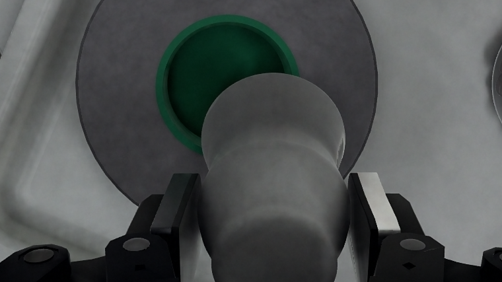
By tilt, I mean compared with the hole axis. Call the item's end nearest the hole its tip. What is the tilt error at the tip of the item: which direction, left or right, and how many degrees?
Right, 5°

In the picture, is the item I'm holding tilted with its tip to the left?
No

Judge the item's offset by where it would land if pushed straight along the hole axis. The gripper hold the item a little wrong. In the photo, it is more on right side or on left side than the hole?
Right side

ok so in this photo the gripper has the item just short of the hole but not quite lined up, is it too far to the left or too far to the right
too far to the right

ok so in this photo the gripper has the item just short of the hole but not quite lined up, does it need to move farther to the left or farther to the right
farther to the left

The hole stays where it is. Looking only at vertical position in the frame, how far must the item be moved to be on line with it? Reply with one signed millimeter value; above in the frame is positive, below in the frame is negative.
+14.9 mm

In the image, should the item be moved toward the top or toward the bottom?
Top

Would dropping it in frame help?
No

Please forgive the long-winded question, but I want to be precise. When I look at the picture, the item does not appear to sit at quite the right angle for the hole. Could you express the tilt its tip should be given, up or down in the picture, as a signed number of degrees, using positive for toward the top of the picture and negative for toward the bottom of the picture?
-17°
